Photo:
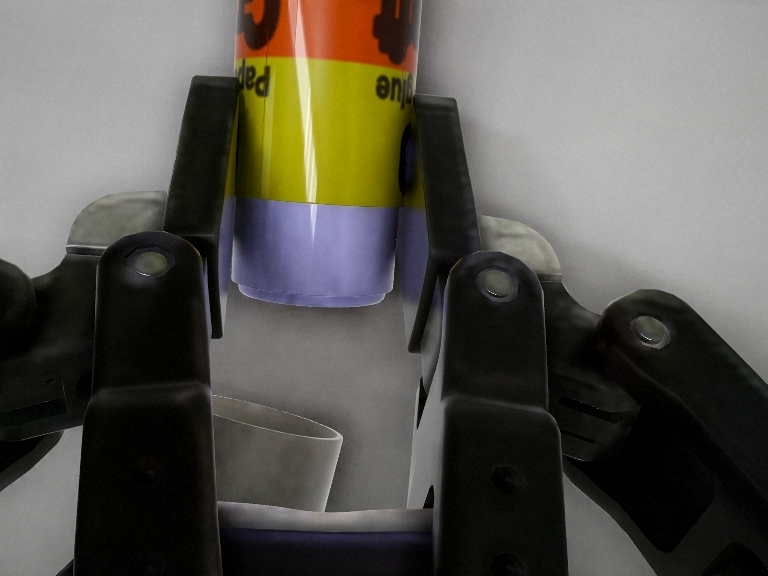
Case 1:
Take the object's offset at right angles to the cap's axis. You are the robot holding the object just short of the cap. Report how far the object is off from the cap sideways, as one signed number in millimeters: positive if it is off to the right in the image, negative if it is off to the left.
+3.4 mm

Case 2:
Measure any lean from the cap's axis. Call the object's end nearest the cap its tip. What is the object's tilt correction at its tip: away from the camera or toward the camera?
The tip needs 10° toward the camera.

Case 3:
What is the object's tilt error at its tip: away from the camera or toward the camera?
The tip is off by 10° away from the camera.

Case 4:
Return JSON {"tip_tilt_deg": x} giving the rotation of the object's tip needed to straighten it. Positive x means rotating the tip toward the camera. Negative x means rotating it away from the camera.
{"tip_tilt_deg": 10}

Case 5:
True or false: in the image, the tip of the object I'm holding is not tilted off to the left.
True

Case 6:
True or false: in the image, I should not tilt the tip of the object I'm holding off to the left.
False

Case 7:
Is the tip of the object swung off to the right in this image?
Yes.
